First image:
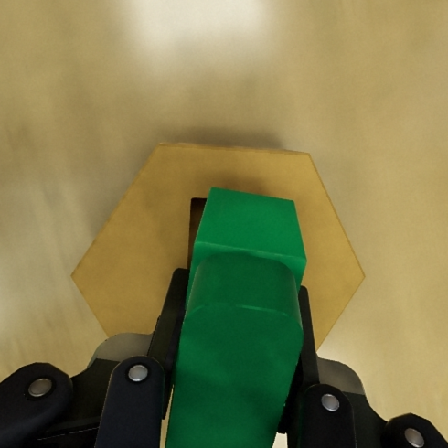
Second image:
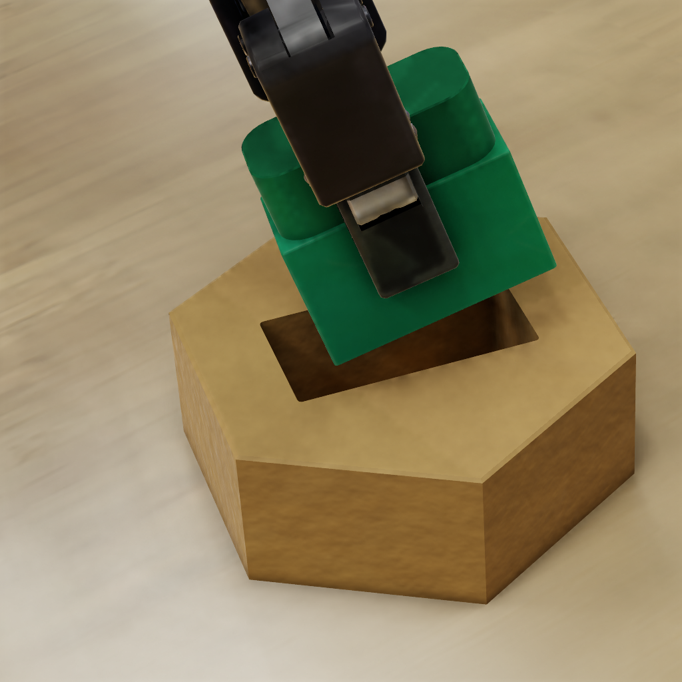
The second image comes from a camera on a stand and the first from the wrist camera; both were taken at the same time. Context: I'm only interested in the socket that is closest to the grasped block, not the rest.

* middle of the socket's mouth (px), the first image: (228, 276)
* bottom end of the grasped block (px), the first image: (238, 265)
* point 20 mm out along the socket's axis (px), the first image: (233, 296)
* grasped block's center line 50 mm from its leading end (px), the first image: (230, 375)
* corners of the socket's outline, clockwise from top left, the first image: (190, 197), (274, 200), (263, 350), (182, 352)
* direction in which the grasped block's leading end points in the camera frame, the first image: [0.00, -0.36, 0.93]
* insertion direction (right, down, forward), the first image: [-0.18, -0.10, 0.98]
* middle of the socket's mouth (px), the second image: (398, 330)
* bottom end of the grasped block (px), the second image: (432, 287)
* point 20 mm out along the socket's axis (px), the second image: (394, 271)
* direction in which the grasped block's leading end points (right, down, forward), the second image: [0.36, 0.75, 0.56]
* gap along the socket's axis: 13.5 mm
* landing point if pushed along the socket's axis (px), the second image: (434, 326)
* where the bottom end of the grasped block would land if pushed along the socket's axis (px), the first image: (234, 255)
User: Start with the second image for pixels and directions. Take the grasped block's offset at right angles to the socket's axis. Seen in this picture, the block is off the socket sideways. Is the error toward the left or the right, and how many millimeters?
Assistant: Toward the right, 9.6 mm
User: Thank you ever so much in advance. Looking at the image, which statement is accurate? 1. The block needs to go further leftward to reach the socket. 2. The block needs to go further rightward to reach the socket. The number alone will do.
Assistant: 1
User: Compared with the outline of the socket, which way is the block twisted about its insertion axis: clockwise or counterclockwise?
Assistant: It's twisted clockwise.
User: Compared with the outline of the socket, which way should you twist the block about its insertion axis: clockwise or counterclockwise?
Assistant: Twist it counterclockwise.
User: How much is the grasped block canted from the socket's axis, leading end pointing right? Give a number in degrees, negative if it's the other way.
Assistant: 18
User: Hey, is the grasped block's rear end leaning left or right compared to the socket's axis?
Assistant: left
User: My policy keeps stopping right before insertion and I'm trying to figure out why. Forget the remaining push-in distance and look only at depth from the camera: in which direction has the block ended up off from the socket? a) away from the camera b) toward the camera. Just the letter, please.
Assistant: a
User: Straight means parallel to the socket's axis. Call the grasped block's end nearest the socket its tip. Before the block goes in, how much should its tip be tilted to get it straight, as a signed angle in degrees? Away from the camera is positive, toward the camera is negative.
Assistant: +4°
